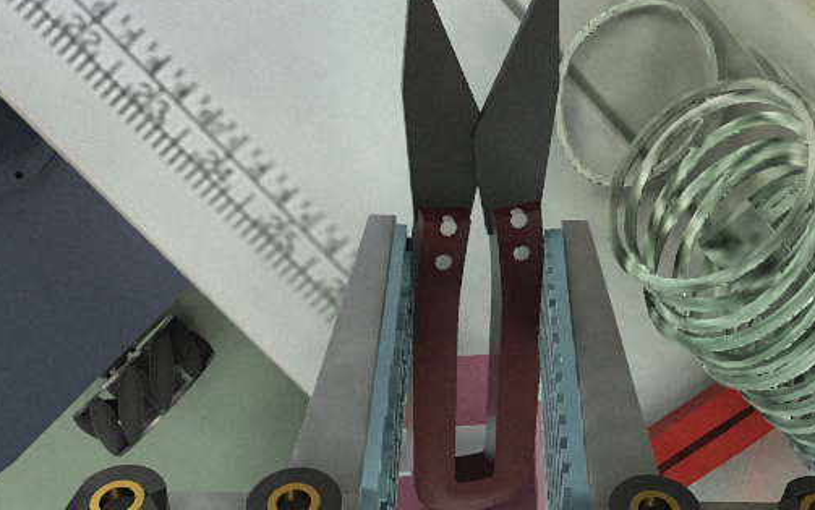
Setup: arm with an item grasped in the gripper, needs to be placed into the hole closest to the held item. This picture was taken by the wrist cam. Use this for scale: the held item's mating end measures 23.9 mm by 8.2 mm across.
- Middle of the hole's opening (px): (439, 450)
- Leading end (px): (468, 497)
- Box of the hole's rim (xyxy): [379, 427, 498, 473]
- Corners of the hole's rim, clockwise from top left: (382, 433), (498, 427), (498, 467), (379, 473)
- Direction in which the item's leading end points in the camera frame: [-0.04, 0.87, 0.49]
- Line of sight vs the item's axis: 44°
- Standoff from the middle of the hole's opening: 4.0 mm
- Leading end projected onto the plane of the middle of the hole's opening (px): (470, 506)

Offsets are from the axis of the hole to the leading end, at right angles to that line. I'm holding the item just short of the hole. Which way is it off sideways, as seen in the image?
Right.

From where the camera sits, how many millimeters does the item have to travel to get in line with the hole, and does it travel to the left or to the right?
3.8 mm, to the left

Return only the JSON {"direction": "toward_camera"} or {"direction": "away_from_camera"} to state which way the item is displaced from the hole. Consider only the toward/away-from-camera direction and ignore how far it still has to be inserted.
{"direction": "toward_camera"}

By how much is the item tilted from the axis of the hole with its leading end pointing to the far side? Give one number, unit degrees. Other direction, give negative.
-16

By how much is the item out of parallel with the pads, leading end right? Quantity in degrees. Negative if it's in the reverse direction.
0

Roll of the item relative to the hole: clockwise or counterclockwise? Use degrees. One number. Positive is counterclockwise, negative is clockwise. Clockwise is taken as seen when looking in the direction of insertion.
+15

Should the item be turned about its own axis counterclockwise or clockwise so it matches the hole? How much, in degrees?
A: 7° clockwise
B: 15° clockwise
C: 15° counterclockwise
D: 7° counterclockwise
B
